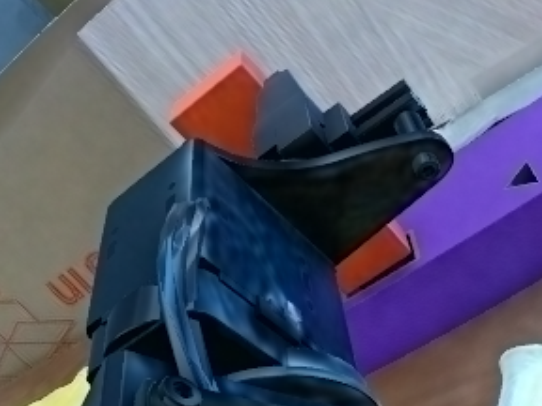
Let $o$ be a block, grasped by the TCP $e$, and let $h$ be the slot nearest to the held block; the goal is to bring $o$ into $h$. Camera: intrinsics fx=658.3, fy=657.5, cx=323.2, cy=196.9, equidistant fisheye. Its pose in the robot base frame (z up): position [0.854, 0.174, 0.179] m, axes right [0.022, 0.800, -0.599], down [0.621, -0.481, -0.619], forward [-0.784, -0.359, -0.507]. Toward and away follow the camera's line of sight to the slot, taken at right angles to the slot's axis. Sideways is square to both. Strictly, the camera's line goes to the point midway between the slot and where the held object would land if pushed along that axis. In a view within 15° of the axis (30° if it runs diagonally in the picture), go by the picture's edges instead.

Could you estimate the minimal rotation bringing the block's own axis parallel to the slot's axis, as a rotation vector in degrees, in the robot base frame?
[0, 3, 0]
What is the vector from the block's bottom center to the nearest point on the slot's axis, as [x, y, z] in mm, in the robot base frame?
[-0.1, 0.0, 0.0]
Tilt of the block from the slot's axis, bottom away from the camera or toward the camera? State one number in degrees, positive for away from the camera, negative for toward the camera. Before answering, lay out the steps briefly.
Bottom at (375, 263)
50 mm back along its center line: (284, 168)
If it were straight, that would be at (285, 172)
The difference has a component of 3.1 px away from the camera
At about 1.42 px/mm, that's 3.1 / 1.42 = 2.2 mm
Its tail end leans asin(2.2 / 50) = 3° that way, so its bottom points toward the camera
So: -3
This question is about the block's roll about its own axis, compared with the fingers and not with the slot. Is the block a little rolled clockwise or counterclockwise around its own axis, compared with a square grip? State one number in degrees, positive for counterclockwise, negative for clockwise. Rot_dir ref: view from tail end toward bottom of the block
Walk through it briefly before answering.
Across its bottom, its midline runs from (343, 284) to (408, 241)
Square in the fingers, that would run from (343, 283) to (408, 242)
So it's rolled about 1° counterclockwise
So: 1
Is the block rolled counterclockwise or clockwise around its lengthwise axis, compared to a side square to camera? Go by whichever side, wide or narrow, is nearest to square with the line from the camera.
Clockwise
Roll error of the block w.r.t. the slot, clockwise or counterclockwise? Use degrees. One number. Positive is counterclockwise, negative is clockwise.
3
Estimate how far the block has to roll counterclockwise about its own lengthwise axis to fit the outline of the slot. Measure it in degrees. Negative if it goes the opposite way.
-3
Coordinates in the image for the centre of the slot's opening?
(378, 265)
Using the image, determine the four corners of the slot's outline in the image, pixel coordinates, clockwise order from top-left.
(343, 272), (408, 232), (415, 258), (347, 299)
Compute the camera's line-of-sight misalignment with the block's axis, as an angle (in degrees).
55°
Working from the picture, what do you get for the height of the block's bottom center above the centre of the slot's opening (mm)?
1.8 mm
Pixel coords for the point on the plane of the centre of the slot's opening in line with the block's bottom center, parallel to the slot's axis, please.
(378, 266)
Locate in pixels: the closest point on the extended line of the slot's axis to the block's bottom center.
(375, 263)
